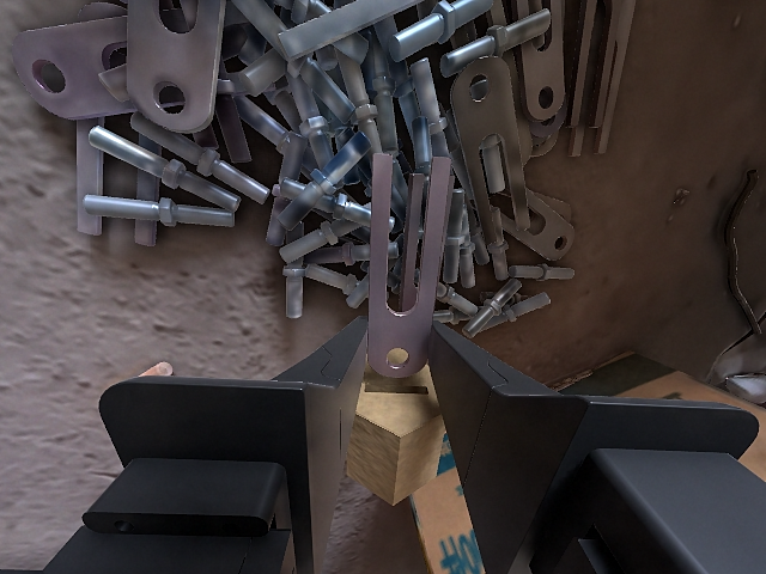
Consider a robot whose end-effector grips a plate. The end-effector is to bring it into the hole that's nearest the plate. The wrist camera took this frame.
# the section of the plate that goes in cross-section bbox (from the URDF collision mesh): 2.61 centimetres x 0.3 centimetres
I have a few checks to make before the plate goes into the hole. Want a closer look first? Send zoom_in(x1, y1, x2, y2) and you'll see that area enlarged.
zoom_in(270, 180, 560, 470)
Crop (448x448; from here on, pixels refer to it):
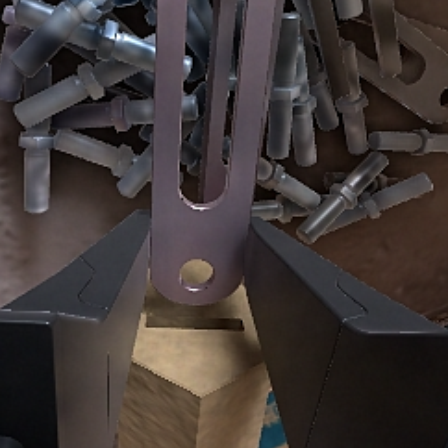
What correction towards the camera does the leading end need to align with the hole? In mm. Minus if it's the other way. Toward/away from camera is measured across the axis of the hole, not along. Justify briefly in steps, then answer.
Leading end at [194, 302], hole at [194, 323]
Gap along the axis ≈ 5.4 mm
Pushed straight in, it lands at [192, 318]
Its miss has a component of 4.6 px away from the camera
Scale that way ≈ 2.46 px/mm
Offset = 4.6 / 2.46 = 1.9 mm
Answer: 1.9
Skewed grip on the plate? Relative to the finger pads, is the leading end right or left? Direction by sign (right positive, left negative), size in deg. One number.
1
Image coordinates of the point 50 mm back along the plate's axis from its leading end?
[206, 129]
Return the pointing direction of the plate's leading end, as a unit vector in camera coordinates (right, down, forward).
[-0.05, 0.95, 0.30]
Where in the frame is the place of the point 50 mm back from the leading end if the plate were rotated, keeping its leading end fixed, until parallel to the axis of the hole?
[209, 131]
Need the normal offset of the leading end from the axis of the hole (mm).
2.0 mm
